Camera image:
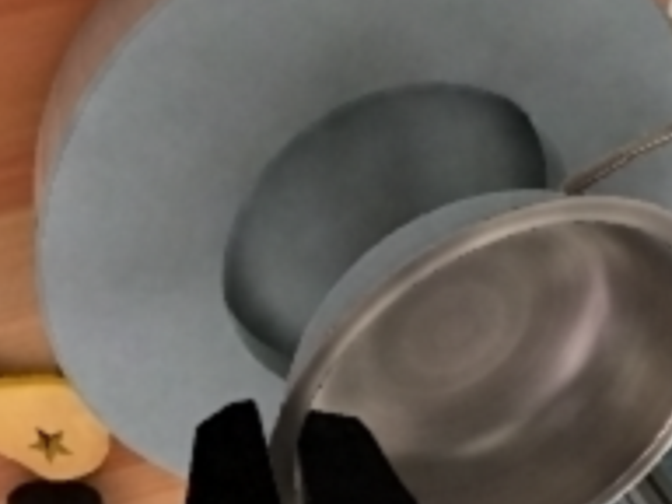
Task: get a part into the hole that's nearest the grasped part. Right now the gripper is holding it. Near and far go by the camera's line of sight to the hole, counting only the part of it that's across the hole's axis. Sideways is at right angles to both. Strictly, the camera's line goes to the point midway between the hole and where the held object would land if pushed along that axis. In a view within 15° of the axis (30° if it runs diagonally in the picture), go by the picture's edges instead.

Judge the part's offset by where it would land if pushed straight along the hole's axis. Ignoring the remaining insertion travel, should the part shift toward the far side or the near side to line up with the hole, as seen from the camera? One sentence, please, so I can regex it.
It should shift toward the near side.
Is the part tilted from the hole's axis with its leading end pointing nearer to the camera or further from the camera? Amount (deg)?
0°
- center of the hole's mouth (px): (406, 255)
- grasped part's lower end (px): (453, 328)
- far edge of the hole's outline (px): (473, 358)
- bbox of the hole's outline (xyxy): [223, 83, 569, 395]
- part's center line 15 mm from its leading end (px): (485, 374)
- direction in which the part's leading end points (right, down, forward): [-0.39, -0.64, 0.66]
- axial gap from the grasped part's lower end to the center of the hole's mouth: 13.9 mm
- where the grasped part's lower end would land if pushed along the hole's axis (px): (427, 289)
